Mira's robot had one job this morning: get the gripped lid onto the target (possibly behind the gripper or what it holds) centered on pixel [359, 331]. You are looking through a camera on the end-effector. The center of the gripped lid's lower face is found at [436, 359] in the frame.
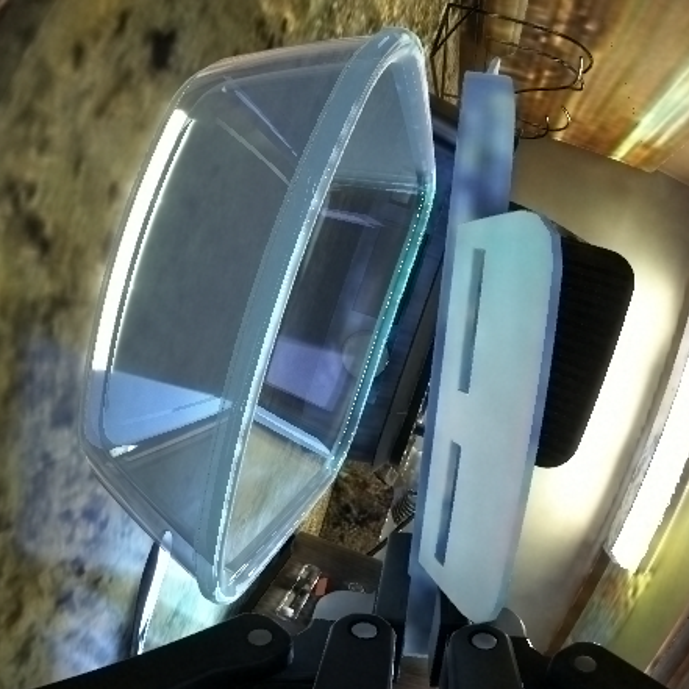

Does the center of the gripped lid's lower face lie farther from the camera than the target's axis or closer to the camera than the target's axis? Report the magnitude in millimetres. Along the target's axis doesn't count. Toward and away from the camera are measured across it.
Unclear from this view: probably between 8 mm farther and 21 mm farther. I'd look again from closer, or from another side.

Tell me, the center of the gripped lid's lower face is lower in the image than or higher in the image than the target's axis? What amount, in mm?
0 mm

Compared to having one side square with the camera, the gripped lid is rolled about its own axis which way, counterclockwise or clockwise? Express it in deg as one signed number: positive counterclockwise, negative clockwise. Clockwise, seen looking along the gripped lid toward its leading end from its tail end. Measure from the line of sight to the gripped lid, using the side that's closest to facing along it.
6

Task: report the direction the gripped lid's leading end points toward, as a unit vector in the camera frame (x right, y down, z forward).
[-0.99, -0.12, 0.04]

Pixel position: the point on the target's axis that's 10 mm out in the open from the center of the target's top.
[385, 340]

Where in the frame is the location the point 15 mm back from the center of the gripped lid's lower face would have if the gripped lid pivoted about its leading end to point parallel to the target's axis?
[472, 372]

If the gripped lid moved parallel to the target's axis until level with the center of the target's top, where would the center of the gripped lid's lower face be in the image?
[366, 334]

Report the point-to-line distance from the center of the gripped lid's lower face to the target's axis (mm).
16
